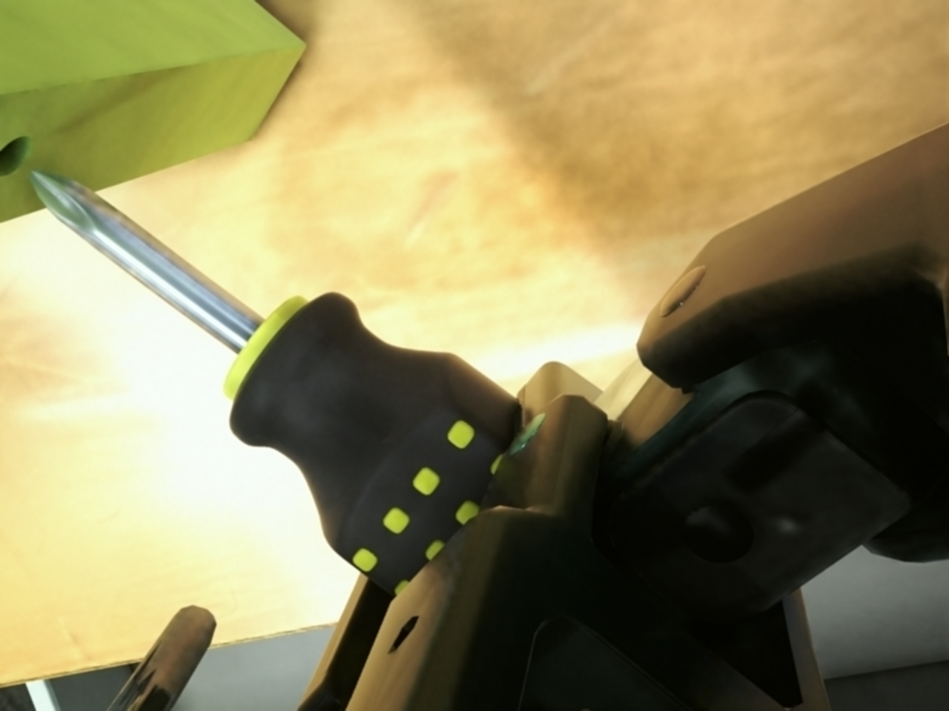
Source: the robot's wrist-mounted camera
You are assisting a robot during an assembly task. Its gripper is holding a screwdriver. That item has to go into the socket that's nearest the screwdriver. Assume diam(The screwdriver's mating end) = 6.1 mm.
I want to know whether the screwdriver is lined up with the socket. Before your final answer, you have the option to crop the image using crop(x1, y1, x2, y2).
crop(0, 100, 270, 370)
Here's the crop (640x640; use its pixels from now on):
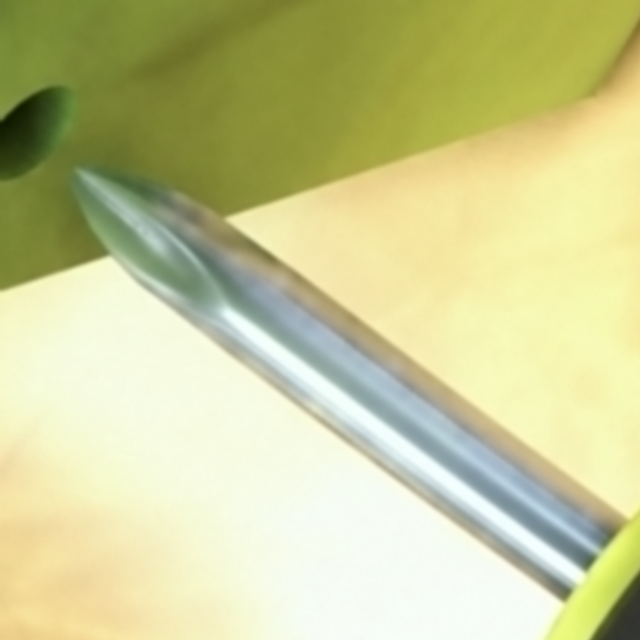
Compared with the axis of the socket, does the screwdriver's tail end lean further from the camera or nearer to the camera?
nearer
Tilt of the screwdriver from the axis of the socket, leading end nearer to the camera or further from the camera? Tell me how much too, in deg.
further, 3 deg
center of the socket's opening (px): (30, 133)
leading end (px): (79, 173)
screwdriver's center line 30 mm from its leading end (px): (494, 486)
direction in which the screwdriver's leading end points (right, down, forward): [-0.80, -0.60, 0.01]
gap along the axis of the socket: 3.4 mm
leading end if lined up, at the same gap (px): (77, 172)
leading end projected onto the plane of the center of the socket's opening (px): (32, 135)
